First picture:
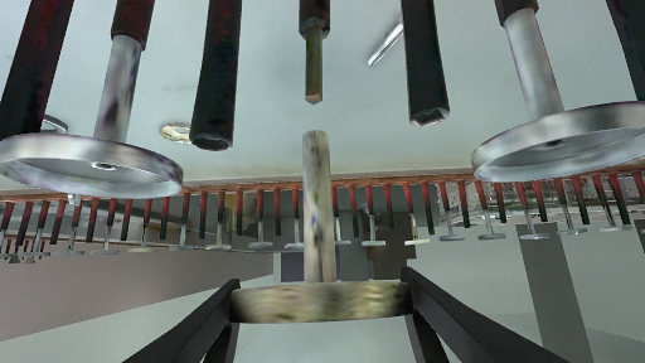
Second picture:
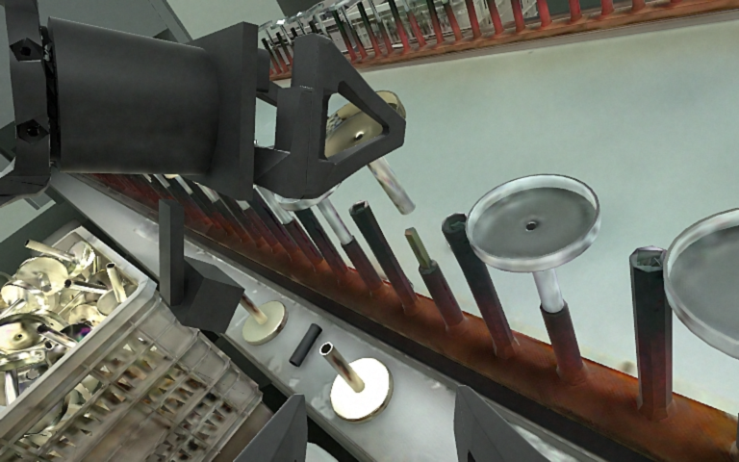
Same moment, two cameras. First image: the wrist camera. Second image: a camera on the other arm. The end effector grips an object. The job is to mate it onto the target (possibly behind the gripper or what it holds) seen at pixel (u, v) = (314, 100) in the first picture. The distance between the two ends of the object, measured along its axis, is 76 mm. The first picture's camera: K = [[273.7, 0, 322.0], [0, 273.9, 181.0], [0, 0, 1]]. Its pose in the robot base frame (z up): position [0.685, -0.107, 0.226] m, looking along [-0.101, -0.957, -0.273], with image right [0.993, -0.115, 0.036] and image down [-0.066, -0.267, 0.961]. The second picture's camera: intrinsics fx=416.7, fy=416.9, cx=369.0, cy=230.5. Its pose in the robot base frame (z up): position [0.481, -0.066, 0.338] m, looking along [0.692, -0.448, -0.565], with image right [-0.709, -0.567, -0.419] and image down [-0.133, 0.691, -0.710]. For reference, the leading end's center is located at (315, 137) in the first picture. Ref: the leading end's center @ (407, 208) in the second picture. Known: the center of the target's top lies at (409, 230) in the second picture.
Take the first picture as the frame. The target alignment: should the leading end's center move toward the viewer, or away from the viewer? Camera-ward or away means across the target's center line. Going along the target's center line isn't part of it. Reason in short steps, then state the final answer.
The first picture: leading end at (315, 137), target at (314, 100)
The second picture: leading end at (407, 208), target at (409, 230)
Let g be the gap along the axis, d the offset away from the first picture's camera, and s the offset to the right in the first picture
s ≈ 0.1 mm
In the first picture it looks 16.9 mm out along the axis: 0.84 g + 0.54 d = 16.9
In the second picture it looks 6.2 mm across the axis (right is positive): 0.85 d - 0.52 s = 6.2
Solving: g = 15.4 mm, d = 7.4 mm
Answer: toward
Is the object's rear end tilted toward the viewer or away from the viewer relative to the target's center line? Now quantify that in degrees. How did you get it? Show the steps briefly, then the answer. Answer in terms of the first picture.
If it were straight, the object would be seen about 65° from end-on
It's seen about 58° from end-on
Its rear end leans 65 - 58 = 7° toward the viewer, so its leading end points away from the viewer
Answer: 7° toward
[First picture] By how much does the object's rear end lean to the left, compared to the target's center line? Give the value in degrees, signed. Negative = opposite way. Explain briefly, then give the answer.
Leading end at (315, 137)
50 mm back along its center line: (319, 243)
If it were straight, that would be at (318, 245)
The difference has a component of 0.4 px to the right
At about 2.41 px/mm, that's 0.4 / 2.41 = 0.2 mm
Its rear end leans asin(0.2 / 50) = 0° that way
Answer: 0
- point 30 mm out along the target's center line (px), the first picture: (315, 161)
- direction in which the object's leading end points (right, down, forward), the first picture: [-0.04, -0.92, 0.40]
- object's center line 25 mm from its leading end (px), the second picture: (391, 184)
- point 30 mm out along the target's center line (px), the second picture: (393, 199)
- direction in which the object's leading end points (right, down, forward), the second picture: [0.50, 0.62, 0.60]
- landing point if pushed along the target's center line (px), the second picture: (415, 223)
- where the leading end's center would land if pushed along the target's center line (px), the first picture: (314, 108)
